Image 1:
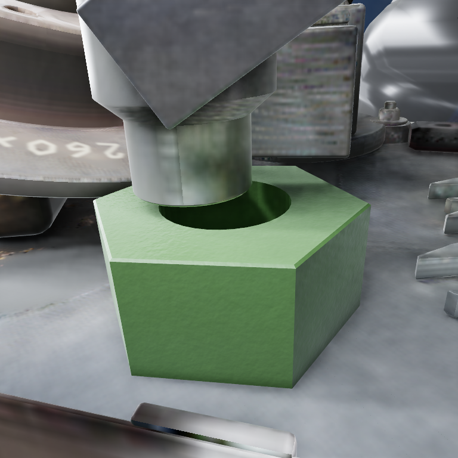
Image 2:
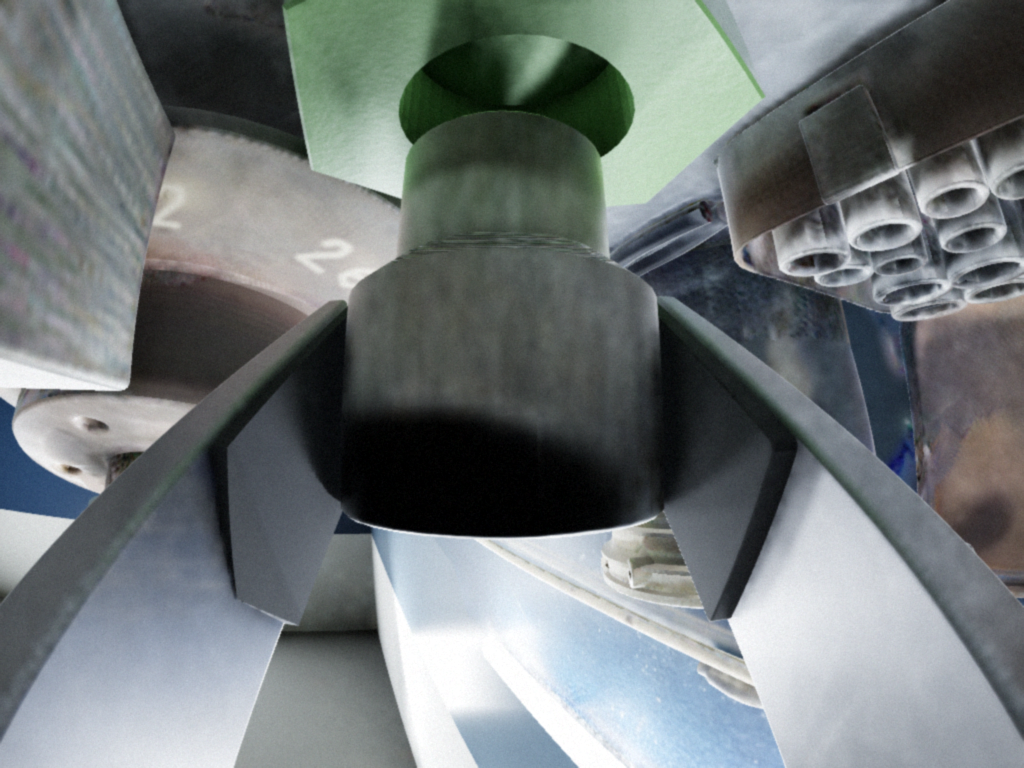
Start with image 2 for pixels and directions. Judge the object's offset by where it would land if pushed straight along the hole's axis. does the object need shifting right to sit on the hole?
yes

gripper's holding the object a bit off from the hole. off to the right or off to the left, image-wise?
to the left

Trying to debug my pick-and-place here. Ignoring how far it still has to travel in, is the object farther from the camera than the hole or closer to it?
Farther

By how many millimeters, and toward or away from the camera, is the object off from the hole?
9.8 mm away from the camera.

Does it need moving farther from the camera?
No.
